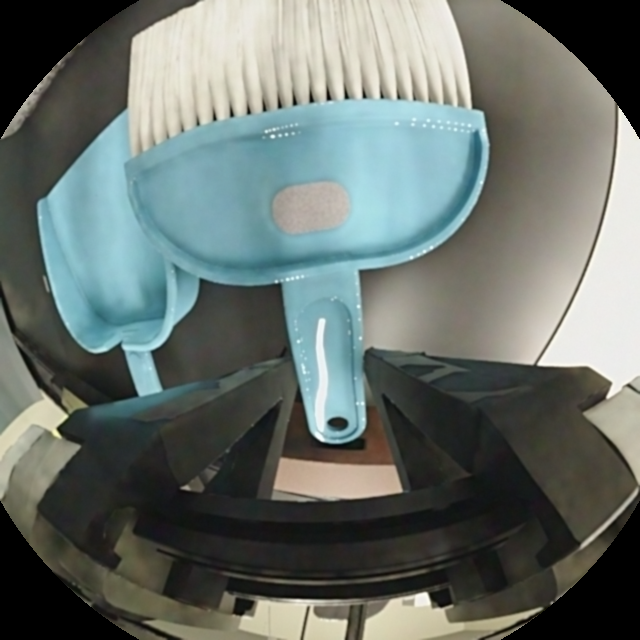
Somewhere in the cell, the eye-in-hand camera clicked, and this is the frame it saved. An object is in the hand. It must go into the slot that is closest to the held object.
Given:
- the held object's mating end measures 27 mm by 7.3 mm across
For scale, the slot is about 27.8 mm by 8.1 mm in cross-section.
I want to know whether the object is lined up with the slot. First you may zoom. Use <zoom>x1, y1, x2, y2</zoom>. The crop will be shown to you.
<zoom>220, 210, 490, 480</zoom>
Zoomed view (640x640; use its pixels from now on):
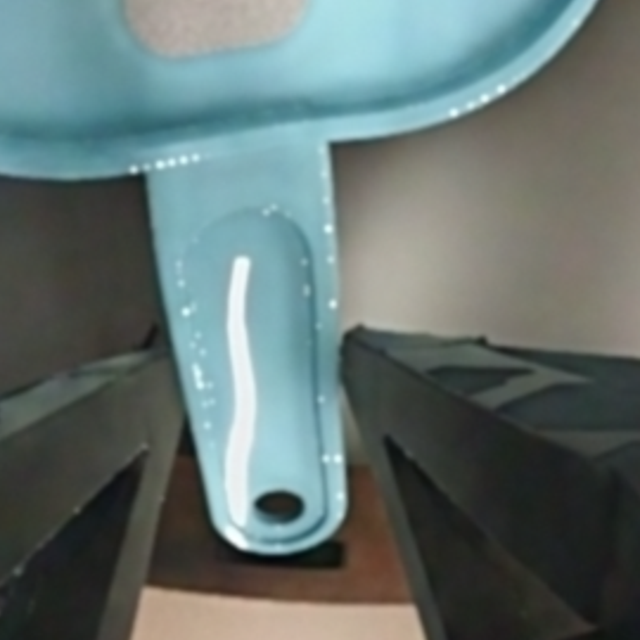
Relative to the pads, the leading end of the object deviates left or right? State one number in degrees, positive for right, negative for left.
-1
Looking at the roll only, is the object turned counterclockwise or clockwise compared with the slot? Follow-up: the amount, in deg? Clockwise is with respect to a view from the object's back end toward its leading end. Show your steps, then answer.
Across its leading end, its midline runs from (252, 544) to (309, 540)
Matched to the slot, that would run from (252, 541) to (309, 543)
So it's rolled about 9° counterclockwise
So: 9° counterclockwise
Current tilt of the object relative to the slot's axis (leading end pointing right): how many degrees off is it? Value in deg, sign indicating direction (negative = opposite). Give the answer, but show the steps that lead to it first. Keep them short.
Leading end at (280, 542)
50 mm back along its center line: (263, 355)
If it were straight, that would be at (270, 368)
The difference has a component of 6.9 px left
At about 6.19 px/mm, that's 6.9 / 6.19 = 1.1 mm
Its back end leans asin(1.1 / 50) = 1° that way, so its leading end points right
So: +1
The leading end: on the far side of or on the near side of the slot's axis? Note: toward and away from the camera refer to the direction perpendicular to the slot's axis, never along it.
Near side
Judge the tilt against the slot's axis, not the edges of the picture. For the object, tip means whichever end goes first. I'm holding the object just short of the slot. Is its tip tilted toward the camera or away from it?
Toward the camera.
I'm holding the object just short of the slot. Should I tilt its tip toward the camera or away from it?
Away from the camera.
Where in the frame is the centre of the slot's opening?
(281, 552)
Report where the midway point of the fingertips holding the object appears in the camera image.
(259, 346)
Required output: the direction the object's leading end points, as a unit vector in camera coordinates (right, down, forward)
[0.10, 0.90, 0.43]
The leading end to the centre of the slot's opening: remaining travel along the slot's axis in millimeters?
7.0 mm
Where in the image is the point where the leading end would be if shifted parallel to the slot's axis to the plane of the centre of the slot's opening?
(281, 558)
